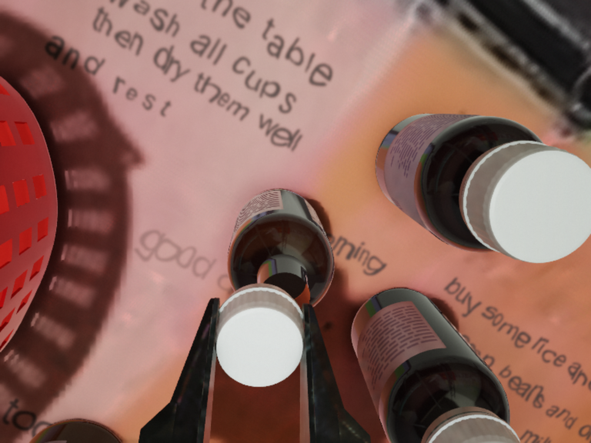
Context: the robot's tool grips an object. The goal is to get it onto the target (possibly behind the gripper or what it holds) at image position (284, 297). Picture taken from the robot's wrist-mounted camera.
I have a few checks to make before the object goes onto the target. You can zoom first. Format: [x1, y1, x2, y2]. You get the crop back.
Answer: [170, 230, 320, 380]
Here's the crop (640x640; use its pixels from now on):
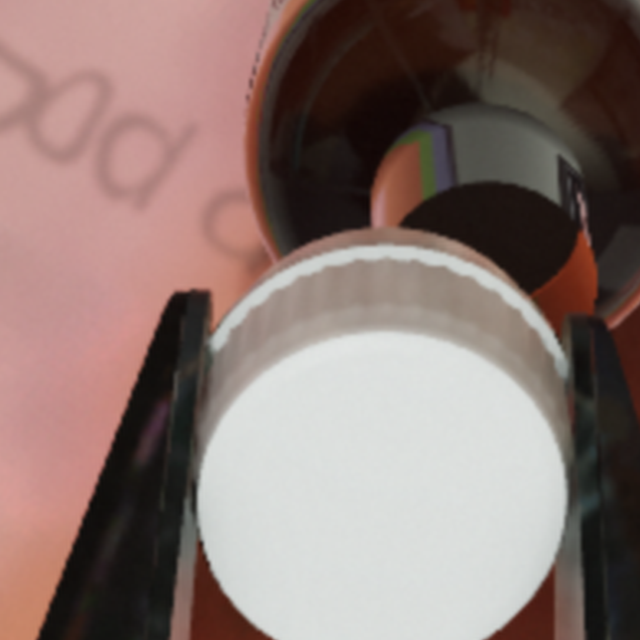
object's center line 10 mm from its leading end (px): [383, 461]
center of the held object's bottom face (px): [383, 388]

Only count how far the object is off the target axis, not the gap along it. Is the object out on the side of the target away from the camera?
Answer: Yes

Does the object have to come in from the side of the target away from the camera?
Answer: Yes
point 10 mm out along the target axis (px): [493, 346]
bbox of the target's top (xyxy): [376, 181, 596, 389]
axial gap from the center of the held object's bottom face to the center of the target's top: 0.0090 m

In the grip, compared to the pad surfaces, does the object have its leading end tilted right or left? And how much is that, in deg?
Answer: 0°

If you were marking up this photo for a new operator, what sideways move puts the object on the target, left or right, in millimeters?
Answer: Right, 6.7 mm
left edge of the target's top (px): [374, 291]
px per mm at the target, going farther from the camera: 14.5
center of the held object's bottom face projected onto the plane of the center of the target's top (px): [385, 331]
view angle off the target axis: 21°
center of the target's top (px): [486, 286]
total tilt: 1°
